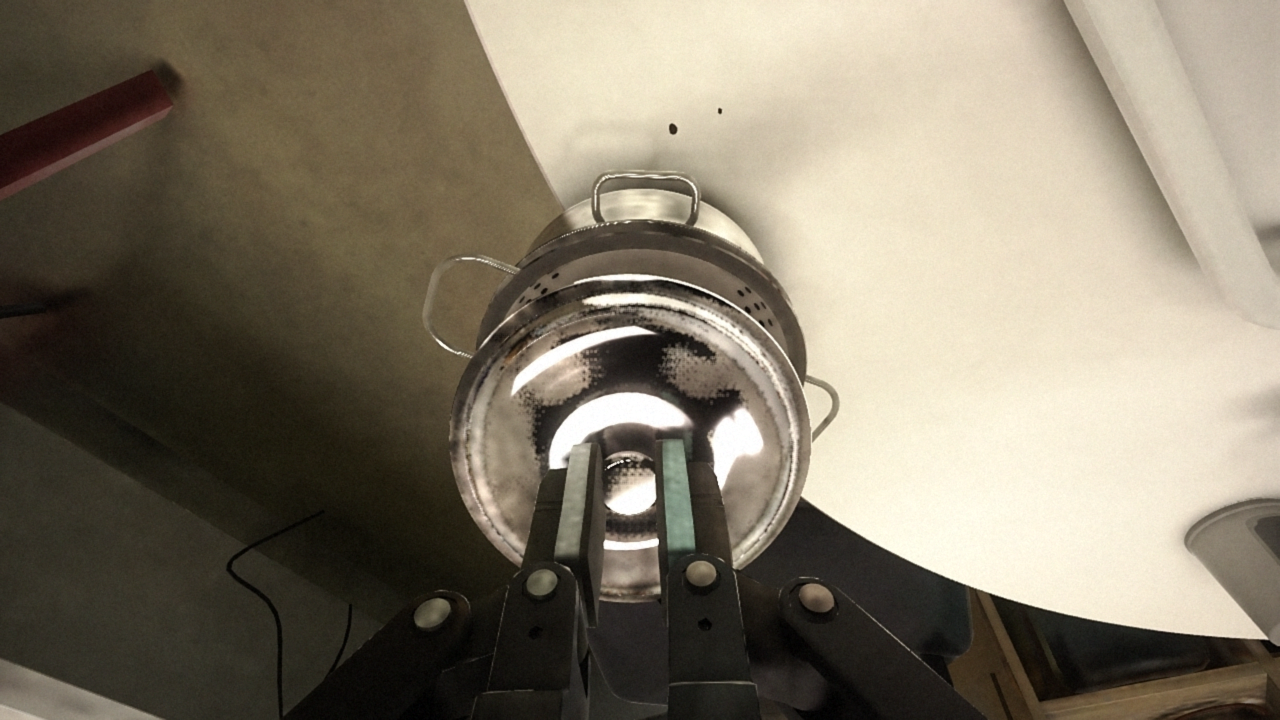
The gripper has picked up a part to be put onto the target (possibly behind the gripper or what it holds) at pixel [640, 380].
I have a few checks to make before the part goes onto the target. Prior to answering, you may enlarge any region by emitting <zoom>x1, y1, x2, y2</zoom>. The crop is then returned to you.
<zoom>370, 110, 930, 670</zoom>
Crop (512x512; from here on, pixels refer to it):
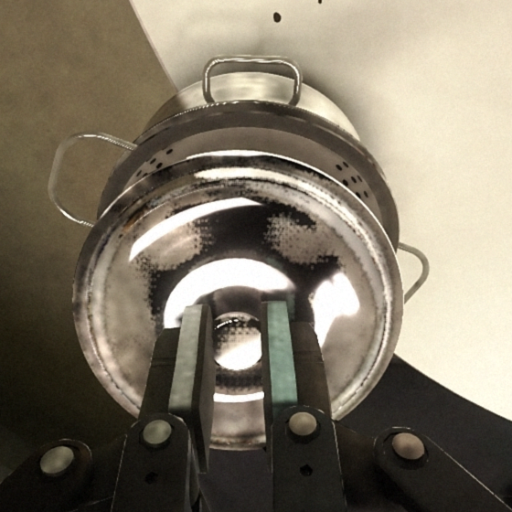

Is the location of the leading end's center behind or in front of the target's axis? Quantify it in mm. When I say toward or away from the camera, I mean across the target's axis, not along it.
Behind, 1 mm

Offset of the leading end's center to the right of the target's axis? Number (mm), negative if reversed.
-2

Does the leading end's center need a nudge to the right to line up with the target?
Yes

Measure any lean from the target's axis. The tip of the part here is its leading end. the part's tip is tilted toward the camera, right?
no

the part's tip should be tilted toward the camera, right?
yes
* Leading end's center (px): (237,313)
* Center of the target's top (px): (247,247)
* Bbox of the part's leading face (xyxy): [73, 150, 401, 447]
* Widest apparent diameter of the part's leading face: 330 px
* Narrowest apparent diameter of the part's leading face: 296 px

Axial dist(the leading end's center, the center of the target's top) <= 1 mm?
No
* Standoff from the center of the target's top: 29 mm
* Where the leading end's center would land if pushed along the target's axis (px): (241,248)
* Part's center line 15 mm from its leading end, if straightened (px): (235,354)
